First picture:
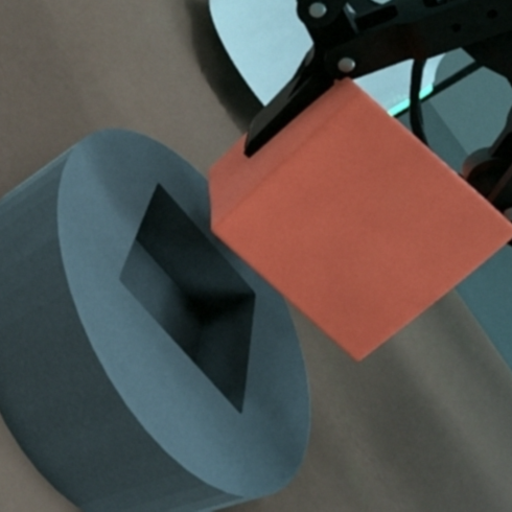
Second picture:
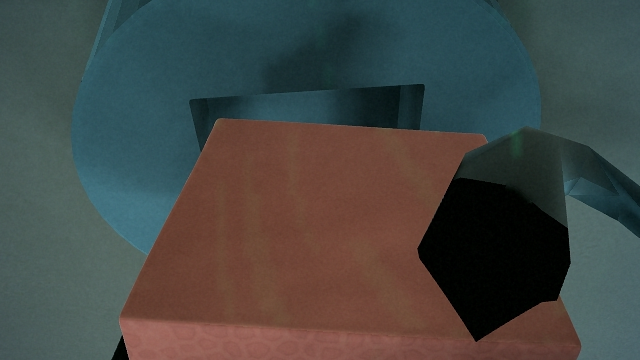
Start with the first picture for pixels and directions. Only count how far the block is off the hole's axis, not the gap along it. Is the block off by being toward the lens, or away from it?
Away from the lens, 9.6 mm.
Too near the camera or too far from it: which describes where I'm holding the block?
Too far from it.
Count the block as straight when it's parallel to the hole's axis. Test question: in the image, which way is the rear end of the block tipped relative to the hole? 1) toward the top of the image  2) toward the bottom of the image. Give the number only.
1
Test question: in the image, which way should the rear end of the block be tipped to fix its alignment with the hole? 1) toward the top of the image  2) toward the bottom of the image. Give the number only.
2
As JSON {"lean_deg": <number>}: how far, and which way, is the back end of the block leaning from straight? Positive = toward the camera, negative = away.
{"lean_deg": -9.2}
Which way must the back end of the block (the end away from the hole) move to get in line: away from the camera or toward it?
Toward it
